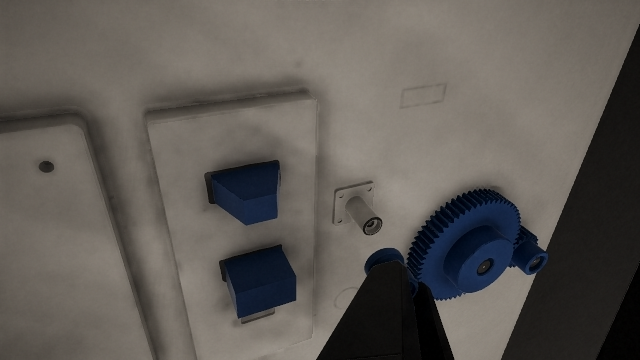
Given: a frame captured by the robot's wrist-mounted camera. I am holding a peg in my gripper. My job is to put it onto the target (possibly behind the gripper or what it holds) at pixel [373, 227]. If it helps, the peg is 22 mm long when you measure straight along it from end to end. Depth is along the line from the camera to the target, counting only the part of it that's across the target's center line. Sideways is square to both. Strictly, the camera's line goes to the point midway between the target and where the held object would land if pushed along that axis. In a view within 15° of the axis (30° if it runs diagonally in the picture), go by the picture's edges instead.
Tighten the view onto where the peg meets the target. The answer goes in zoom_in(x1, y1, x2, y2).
zoom_in(300, 200, 410, 310)
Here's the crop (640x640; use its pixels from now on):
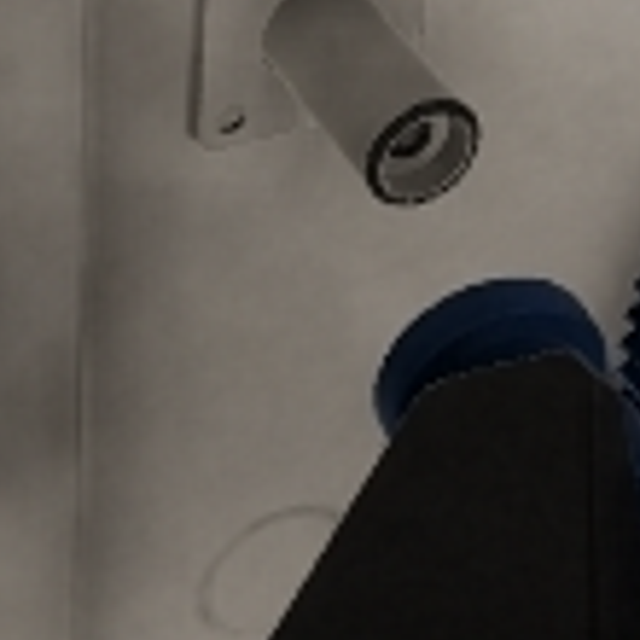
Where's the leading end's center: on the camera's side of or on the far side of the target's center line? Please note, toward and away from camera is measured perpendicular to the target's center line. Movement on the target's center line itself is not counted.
Far side
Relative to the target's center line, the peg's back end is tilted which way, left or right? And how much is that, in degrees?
Left, 7 degrees
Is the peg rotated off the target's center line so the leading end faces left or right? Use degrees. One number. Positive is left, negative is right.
-7
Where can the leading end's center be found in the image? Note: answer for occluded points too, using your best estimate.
(480, 362)
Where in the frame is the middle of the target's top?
(427, 157)
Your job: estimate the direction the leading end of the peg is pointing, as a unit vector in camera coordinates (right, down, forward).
[-0.27, -0.52, 0.81]
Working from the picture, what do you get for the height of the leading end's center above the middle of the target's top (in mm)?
13.7 mm
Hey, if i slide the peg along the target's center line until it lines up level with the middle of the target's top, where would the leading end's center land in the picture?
(372, 226)
